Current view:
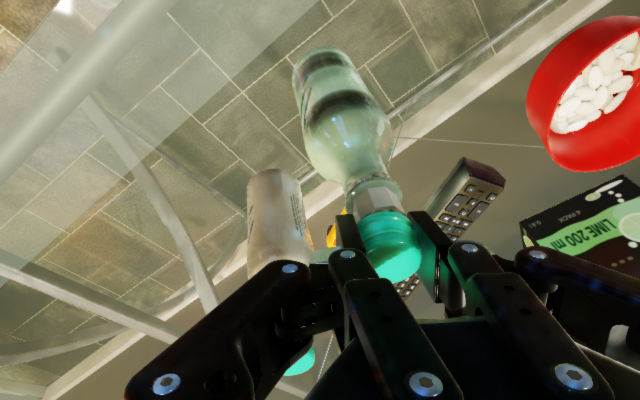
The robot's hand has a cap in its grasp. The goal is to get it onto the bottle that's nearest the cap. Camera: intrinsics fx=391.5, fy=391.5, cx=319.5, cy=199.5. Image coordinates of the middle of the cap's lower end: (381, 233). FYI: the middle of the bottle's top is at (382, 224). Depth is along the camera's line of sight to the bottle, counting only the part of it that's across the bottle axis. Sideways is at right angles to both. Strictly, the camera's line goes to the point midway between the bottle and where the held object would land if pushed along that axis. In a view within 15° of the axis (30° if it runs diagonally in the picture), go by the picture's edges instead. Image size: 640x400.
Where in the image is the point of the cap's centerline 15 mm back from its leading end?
(388, 261)

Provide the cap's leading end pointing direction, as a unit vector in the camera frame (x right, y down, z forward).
[-0.06, -0.65, 0.76]

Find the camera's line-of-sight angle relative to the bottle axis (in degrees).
46 deg

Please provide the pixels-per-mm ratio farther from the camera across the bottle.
1.7

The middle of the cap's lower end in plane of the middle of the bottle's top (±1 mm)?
No

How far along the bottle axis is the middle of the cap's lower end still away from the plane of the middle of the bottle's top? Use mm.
5.1 mm

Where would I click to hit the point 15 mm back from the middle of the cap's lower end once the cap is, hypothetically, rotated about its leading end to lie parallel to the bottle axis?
(392, 260)

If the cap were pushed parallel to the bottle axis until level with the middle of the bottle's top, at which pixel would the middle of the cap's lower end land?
(378, 225)

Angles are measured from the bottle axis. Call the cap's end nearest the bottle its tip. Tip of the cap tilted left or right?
Right

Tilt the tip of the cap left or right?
Left

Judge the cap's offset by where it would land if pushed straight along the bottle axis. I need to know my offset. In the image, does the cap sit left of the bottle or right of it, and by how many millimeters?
Left of it, 1.8 mm

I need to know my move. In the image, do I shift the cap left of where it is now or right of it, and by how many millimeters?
Right of it, 1.8 mm
